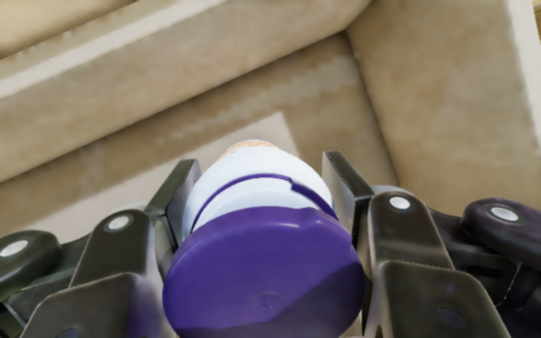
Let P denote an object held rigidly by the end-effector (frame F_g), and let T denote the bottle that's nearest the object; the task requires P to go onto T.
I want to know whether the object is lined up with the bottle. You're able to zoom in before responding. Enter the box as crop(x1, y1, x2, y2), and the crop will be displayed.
crop(70, 8, 400, 338)
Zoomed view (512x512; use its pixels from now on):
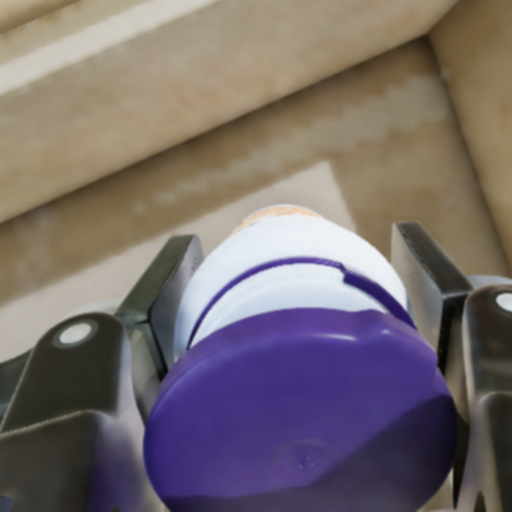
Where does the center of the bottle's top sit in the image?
(306, 395)
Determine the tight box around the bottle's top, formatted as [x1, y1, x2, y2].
[187, 282, 415, 497]
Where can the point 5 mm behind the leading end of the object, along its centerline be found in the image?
(308, 462)
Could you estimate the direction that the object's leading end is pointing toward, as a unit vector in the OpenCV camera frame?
[-0.07, -0.41, 0.91]
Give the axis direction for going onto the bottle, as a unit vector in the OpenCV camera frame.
[-0.10, -0.15, 0.98]
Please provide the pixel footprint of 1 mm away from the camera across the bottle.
6.0
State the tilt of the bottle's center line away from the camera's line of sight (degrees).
31°
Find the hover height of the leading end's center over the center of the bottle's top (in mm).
8 mm
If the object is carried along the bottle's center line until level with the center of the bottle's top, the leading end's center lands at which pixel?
(302, 396)
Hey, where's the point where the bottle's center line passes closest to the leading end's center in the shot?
(311, 426)
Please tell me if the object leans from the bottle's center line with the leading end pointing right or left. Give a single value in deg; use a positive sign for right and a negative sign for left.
4
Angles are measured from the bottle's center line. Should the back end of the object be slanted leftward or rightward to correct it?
It should be slanted rightward.
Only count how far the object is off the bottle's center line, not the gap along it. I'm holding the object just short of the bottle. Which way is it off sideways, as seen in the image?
Left.
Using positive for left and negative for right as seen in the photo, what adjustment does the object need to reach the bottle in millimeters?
-1 mm
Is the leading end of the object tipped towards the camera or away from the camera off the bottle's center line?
towards
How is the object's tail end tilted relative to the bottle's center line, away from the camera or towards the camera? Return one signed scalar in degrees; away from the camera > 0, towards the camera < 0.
15
